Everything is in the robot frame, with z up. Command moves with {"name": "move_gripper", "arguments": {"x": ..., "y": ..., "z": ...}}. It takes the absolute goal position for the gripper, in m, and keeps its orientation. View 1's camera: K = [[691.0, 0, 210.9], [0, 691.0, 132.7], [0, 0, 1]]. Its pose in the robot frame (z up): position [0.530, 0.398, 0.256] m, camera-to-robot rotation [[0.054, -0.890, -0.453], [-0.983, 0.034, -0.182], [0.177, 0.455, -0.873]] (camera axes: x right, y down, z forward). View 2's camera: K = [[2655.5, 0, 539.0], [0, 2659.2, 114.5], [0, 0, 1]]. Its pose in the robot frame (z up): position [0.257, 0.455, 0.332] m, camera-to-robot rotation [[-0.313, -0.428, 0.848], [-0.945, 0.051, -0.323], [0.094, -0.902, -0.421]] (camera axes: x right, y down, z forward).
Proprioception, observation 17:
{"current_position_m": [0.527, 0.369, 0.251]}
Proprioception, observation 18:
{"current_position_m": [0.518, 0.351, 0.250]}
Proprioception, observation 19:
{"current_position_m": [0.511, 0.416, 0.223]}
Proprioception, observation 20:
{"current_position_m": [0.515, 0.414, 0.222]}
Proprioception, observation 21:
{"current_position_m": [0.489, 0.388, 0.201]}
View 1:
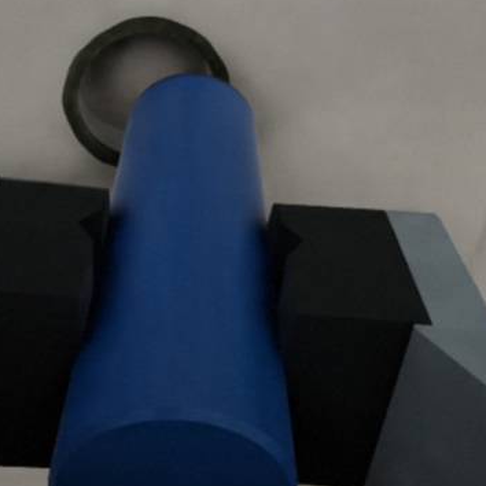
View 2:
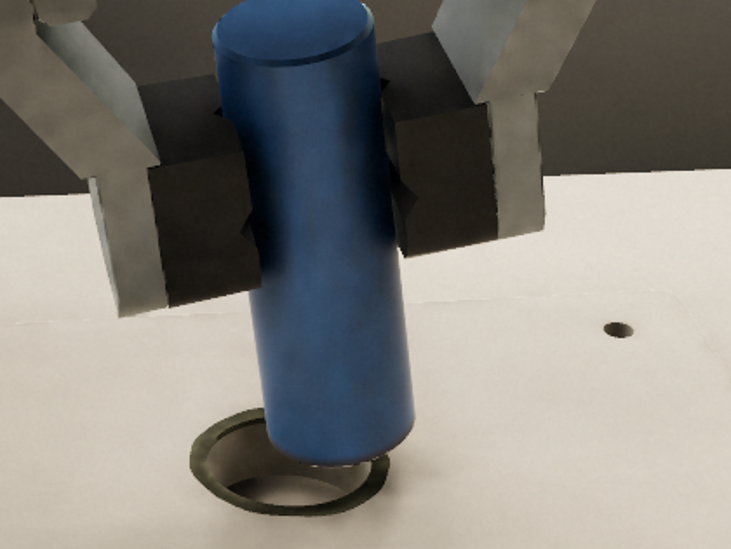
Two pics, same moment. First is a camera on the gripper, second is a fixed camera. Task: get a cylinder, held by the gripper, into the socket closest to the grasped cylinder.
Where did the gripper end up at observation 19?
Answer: [0.511, 0.416, 0.223]
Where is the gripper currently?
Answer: [0.489, 0.388, 0.201]
